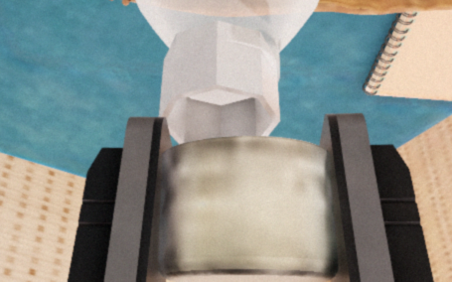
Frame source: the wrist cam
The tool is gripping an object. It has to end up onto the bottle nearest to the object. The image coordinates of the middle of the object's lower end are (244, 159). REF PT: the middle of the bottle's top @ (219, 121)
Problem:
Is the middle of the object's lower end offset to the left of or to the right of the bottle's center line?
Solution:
Right
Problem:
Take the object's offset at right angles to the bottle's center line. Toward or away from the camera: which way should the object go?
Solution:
Away from the camera
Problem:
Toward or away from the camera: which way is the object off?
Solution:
Toward the camera
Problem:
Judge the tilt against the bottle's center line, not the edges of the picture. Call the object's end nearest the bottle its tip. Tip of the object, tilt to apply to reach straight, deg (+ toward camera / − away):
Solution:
-16°
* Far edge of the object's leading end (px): (243, 178)
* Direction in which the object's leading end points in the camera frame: [0.01, -0.90, 0.43]
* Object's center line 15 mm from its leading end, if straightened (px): (247, 235)
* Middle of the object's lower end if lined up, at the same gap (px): (218, 182)
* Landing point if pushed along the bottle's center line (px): (243, 96)
